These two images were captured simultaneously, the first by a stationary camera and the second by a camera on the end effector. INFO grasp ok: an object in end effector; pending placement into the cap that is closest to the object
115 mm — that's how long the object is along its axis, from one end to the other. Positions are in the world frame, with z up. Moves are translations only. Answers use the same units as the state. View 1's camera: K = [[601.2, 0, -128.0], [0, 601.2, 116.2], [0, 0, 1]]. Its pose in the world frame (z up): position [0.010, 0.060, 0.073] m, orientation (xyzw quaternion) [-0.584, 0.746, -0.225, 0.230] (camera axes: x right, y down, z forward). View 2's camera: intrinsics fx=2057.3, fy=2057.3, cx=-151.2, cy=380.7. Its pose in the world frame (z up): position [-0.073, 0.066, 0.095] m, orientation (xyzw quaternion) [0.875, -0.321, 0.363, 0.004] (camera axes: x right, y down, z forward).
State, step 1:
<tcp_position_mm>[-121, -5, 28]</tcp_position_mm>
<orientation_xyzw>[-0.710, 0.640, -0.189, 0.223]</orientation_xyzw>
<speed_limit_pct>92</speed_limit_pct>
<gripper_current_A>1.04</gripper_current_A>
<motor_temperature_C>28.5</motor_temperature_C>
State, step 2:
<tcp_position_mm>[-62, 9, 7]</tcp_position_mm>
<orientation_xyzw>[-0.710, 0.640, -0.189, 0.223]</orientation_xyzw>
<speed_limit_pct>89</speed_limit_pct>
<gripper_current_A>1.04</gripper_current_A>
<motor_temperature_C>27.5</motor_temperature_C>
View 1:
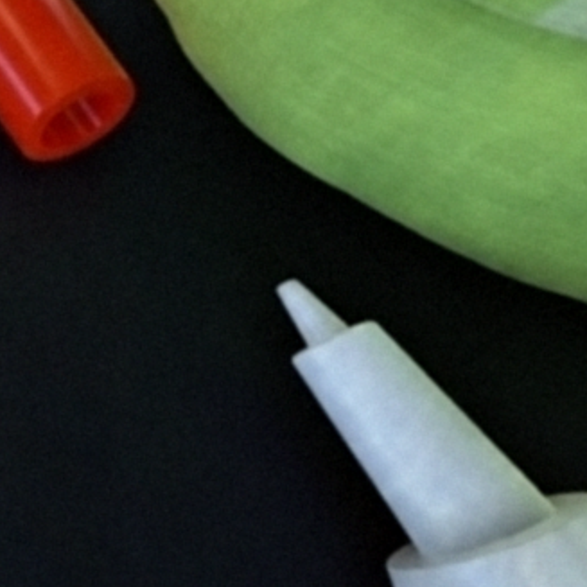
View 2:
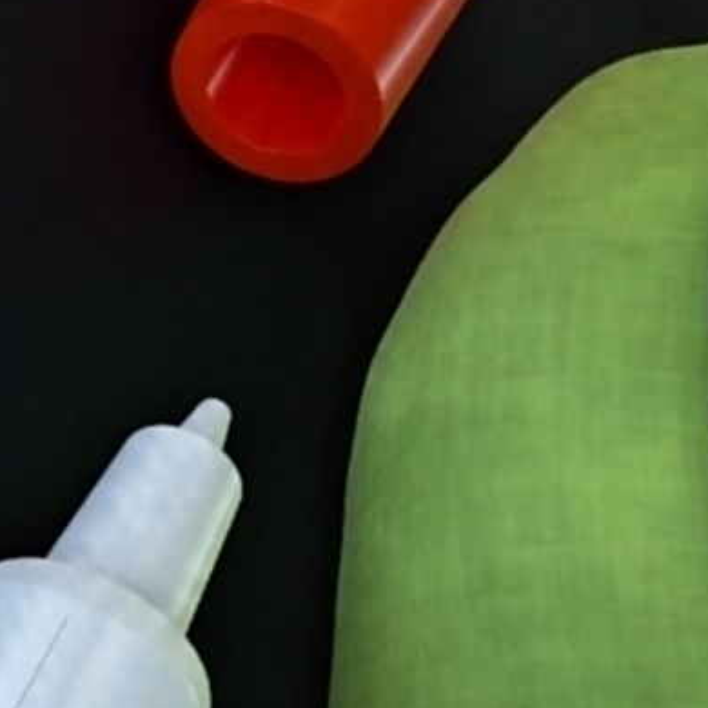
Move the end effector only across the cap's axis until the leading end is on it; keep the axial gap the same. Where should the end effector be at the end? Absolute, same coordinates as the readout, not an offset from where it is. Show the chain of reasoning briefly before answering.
Now at [-62, 9, 7]
Move by [-1, 7, -1]
x: -62 - 1 = -63
y: 9 + 7 = 16
z: 7 - 1 = 6
So: [-63, 16, 6]

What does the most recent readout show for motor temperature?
27.5 C

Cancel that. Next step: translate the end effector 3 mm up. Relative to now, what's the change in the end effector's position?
[0, 0, 3]
